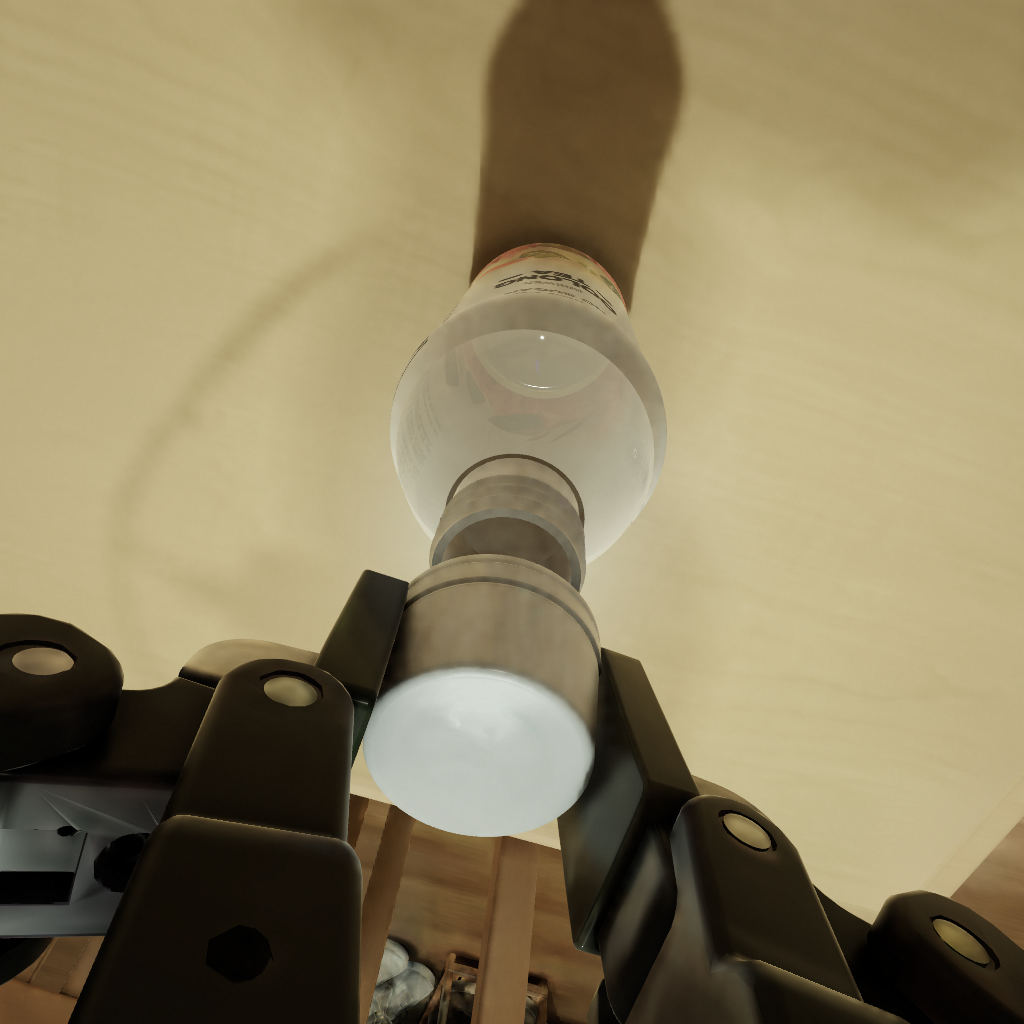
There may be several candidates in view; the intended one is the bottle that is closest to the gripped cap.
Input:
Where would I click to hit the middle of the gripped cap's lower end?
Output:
(492, 644)

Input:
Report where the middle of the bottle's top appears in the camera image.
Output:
(505, 575)

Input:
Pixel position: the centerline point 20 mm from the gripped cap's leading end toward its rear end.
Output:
(479, 740)

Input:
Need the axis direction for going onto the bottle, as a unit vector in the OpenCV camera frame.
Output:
[0.07, -0.44, 0.89]

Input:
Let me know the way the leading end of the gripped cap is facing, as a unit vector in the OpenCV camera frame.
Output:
[0.06, -0.45, 0.89]

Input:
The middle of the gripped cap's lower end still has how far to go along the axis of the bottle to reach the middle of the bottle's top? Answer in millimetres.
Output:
12.4 mm

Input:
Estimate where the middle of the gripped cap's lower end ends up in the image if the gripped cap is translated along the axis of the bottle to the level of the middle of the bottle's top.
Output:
(500, 600)

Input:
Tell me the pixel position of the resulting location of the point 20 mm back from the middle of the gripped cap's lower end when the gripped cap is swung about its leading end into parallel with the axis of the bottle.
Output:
(477, 739)

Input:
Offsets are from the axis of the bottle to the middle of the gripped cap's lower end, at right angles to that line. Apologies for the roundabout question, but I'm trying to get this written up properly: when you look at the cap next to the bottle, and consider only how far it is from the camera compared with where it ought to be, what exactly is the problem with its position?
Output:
It's too far from the camera

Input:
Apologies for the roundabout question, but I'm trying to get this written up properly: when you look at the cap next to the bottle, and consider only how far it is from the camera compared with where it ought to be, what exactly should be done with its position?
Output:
Move it closer to the camera

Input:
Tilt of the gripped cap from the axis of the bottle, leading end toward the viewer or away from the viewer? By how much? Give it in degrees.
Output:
Toward, 1 deg

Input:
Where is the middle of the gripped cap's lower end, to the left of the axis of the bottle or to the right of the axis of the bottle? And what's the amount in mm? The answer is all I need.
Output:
Left, 0.3 mm
